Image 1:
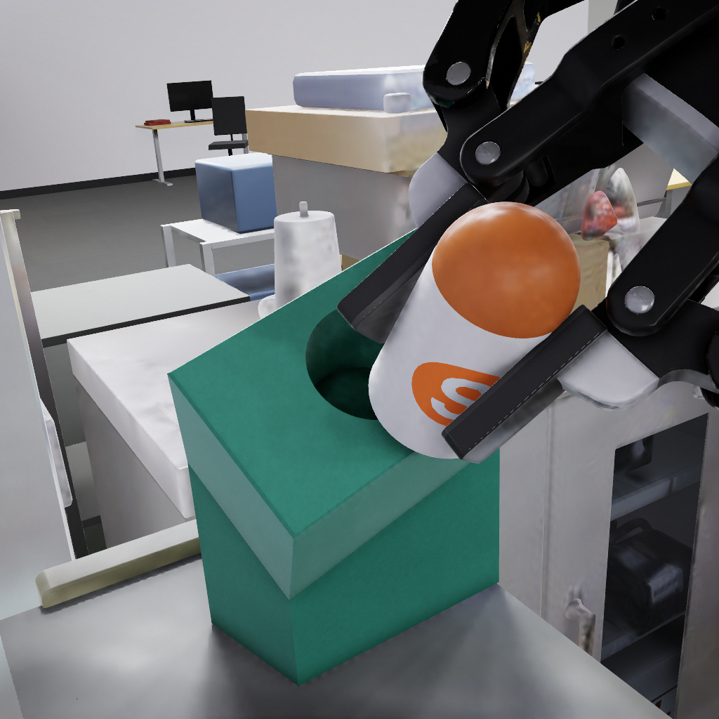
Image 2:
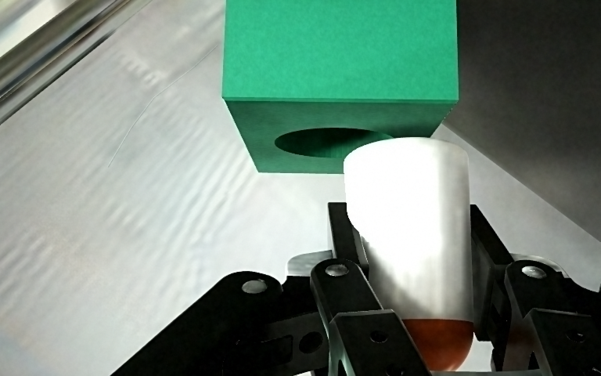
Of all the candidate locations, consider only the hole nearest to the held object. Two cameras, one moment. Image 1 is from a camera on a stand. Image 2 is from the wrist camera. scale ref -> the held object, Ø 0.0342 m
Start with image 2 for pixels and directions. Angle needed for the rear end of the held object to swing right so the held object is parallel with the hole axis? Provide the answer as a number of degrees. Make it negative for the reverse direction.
-2
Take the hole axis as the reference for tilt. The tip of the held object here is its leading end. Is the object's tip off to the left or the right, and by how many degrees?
The left, 2°
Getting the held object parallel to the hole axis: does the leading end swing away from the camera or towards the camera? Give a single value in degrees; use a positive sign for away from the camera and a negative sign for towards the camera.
-8
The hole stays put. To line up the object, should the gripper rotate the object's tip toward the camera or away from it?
Rotate the tip 8° toward the camera.
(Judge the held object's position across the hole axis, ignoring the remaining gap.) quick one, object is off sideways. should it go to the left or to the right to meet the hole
to the left
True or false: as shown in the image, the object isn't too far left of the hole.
True
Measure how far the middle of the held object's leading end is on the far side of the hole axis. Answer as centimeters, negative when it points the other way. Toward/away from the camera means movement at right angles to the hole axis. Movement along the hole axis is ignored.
-0.12
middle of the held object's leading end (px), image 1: (436, 397)
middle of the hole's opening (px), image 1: (374, 358)
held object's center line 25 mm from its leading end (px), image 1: (469, 337)
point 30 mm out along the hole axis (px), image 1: (389, 289)
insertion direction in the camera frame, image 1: [-0.09, 0.51, 0.86]
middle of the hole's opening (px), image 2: (335, 144)
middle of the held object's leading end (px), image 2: (404, 159)
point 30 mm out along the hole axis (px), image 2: (334, 249)
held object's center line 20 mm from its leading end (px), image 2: (408, 229)
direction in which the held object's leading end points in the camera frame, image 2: [0.00, -0.95, 0.31]
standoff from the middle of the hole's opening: 0.49 cm
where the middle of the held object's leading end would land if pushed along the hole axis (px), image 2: (404, 142)
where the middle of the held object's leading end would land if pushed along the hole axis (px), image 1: (432, 406)
